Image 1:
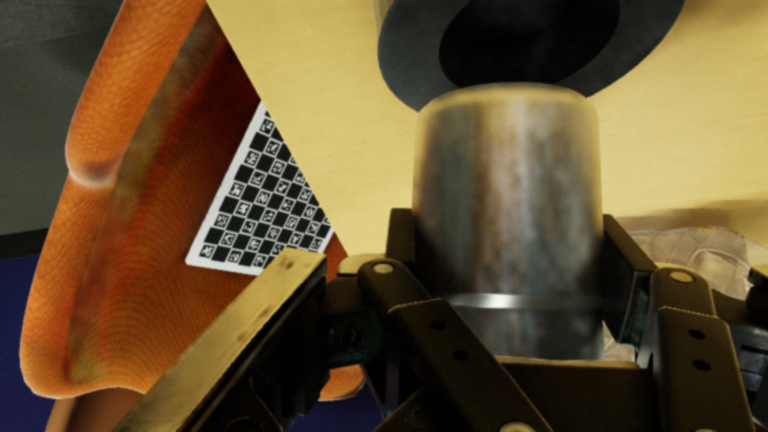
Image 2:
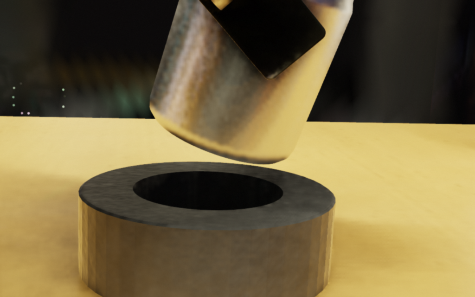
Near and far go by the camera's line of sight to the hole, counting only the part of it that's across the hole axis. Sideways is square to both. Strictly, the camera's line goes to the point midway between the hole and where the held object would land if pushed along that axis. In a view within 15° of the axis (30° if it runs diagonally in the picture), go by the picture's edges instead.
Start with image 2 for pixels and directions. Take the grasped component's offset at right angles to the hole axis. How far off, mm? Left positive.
-2.8 mm
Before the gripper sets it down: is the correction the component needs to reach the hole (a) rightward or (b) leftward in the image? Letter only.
b
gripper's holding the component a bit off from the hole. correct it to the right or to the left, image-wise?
to the left
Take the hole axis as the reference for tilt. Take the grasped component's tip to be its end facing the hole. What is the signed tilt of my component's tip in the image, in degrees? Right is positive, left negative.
-16.9°
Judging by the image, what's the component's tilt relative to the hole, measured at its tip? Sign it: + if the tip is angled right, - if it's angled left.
-16.9°
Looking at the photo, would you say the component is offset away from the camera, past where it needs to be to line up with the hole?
No
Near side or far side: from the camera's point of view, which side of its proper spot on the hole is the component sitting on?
Near side
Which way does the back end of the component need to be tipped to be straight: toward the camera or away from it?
The back end needs to be tipped away from the camera.
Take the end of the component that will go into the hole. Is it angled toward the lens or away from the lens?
Away from the lens
